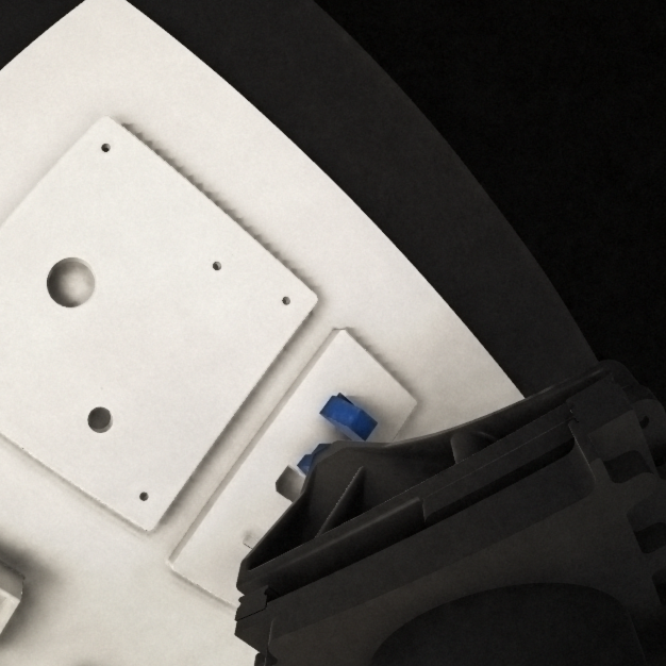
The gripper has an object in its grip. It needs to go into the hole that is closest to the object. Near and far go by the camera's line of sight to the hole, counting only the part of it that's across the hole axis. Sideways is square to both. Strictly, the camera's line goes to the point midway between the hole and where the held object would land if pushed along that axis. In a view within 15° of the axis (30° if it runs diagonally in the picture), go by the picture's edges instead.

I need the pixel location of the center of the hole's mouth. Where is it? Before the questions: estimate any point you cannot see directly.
(298, 489)

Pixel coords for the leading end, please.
(315, 472)

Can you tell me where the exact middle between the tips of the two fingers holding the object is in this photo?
(345, 465)

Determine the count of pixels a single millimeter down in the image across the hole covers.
2.5

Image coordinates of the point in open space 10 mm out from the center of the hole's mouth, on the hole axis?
(309, 495)

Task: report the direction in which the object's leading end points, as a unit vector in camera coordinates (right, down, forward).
[-0.55, 0.00, 0.84]

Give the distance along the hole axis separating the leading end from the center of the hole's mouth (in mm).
2.3

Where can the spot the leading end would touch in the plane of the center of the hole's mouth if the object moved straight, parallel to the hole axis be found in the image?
(312, 470)

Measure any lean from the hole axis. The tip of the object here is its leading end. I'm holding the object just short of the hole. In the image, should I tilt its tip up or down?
Up

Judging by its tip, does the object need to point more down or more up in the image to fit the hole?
up

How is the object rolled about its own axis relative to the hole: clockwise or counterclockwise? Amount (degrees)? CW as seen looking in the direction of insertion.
10 degrees clockwise
